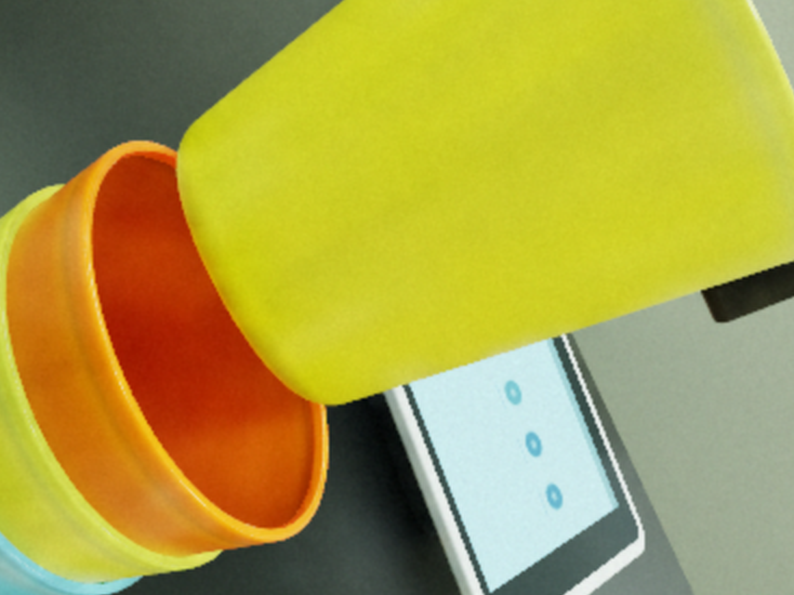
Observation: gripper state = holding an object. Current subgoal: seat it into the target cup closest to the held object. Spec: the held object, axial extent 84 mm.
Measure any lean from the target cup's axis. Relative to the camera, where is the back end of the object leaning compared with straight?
Away from the camera

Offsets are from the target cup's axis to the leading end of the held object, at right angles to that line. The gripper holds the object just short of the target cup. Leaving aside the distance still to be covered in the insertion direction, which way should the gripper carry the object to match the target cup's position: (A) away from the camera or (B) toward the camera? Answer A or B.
B

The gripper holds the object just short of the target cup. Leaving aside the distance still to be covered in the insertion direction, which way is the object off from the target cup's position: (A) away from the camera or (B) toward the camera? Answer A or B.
A

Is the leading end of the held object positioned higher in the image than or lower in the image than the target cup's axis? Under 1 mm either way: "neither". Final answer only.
Higher
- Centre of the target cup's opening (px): (220, 335)
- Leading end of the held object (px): (247, 275)
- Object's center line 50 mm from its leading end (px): (504, 137)
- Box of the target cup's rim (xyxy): [92, 151, 323, 527]
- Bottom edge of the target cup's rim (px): (301, 517)
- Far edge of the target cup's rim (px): (290, 300)
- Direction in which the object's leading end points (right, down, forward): [-0.83, 0.42, 0.37]
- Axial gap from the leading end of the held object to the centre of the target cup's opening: 8 mm
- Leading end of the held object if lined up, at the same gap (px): (256, 319)
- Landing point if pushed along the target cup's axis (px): (212, 291)
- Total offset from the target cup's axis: 9 mm
